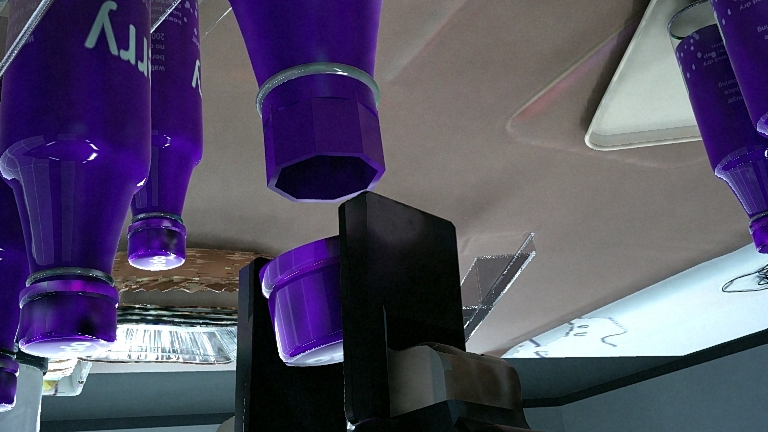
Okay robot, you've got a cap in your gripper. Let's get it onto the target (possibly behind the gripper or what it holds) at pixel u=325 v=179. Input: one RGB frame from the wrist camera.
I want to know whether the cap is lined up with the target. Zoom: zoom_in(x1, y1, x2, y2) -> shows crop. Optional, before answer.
zoom_in(220, 60, 470, 310)
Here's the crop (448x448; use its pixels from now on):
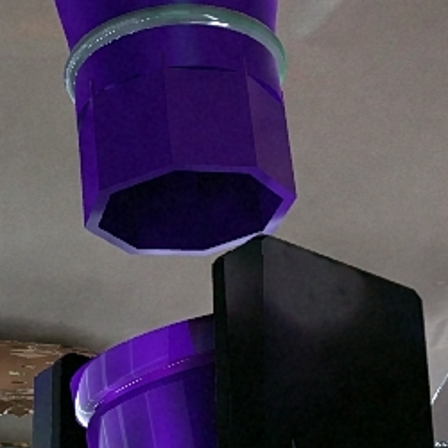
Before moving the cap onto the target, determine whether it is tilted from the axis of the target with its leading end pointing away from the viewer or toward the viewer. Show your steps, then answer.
If it were straight, the cap would be seen about 70° from end-on
It's seen about 75° from end-on
Its rear end leans 75 - 70 = 5° away from the viewer, so its leading end points toward the viewer
=> Toward
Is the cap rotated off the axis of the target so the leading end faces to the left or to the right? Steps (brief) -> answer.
Leading end at (206, 356)
10 mm back along its center line: (229, 446)
If it were straight, that would be at (216, 447)
The difference has a component of 13.3 px to the right
At about 9.69 px/mm, that's 13.3 / 9.69 = 1.4 mm
Its rear end leans asin(1.4 / 10) = 8° that way, so its leading end points to the left
=> Left
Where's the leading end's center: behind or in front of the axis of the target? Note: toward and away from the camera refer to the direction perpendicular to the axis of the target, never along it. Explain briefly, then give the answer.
Leading end at (206, 356), target at (189, 213)
Gap along the axis ≈ 18.1 mm
Pushed straight on, it lands at (191, 204)
Its miss has a component of 8.8 px toward the viewer
Scale that way ≈ 3.95 px/mm
Offset = 8.8 / 3.95 = 2.2 mm
=> In front
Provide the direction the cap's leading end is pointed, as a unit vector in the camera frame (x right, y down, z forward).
[-0.25, -0.92, 0.30]
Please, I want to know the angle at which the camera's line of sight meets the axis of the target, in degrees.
64
